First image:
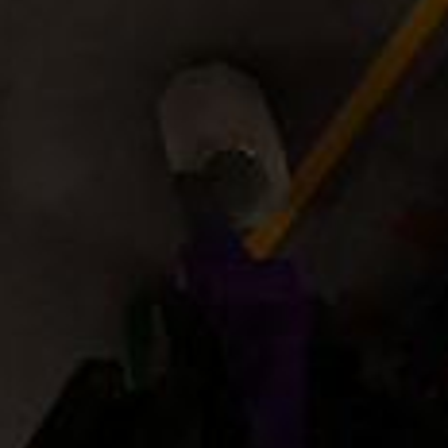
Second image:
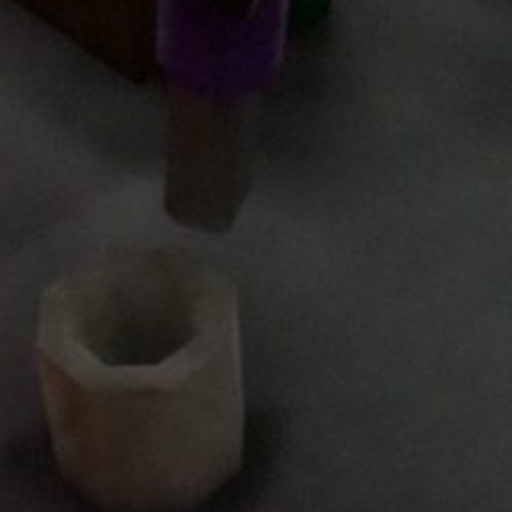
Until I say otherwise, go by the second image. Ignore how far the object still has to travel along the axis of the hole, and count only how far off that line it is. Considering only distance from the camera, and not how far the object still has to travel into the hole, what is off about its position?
It is too far from the camera
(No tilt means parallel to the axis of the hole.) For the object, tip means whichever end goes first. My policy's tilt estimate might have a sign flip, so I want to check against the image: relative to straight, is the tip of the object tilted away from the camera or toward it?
The tip is tilted away from the camera.
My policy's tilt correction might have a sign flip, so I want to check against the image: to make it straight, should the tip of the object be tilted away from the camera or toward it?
The tip should be tilted toward the camera.
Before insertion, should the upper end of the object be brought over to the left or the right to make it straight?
left
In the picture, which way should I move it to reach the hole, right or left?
left
